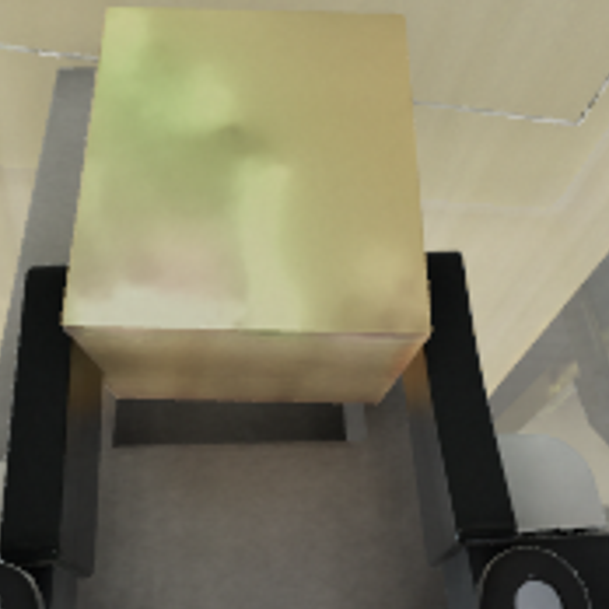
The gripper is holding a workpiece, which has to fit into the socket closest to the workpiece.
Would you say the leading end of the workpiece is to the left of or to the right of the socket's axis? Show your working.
Leading end at (250, 265), socket at (227, 309)
Gap along the axis ≈ 6.0 mm
Pushed straight in, it lands at (250, 282)
Its miss has a component of 24.5 px right
Scale that way ≈ 5.07 px/mm
Offset = 24.5 / 5.07 = 4.8 mm
Final answer: right
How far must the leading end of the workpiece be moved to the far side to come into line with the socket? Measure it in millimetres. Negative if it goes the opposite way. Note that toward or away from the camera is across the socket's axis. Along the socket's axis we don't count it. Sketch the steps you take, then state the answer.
Leading end at (250, 265), socket at (227, 309)
Gap along the axis ≈ 6.0 mm
Pushed straight in, it lands at (250, 282)
Its miss has a component of 26.9 px to the far side
Scale that way ≈ 4.39 px/mm
Offset = 26.9 / 4.39 = 6.1 mm
Final answer: -6.1
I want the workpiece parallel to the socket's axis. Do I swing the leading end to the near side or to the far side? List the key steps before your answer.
Leading end at (250, 265)
30 mm back along its center line: (251, 200)
If it were straight, that would be at (251, 164)
The difference has a component of 32.3 px to the near side
At about 4.75 px/mm, that's 32.3 / 4.75 = 6.8 mm
Its tail end leans asin(6.8 / 30) = 13° that way, so its leading end points to the far side
Final answer: near side
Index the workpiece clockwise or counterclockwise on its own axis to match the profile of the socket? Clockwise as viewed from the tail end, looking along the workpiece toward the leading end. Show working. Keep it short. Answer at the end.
Across its leading end, its midline runs from (128, 262) to (373, 268)
Matched to the socket, that would run from (127, 268) to (373, 263)
So it's rolled about 3° clockwise
Final answer: counterclockwise
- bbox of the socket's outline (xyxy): [84, 200, 367, 447]
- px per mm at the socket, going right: 5.1
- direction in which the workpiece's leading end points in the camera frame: [-0.01, 0.46, 0.89]
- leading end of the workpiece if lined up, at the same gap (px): (226, 293)
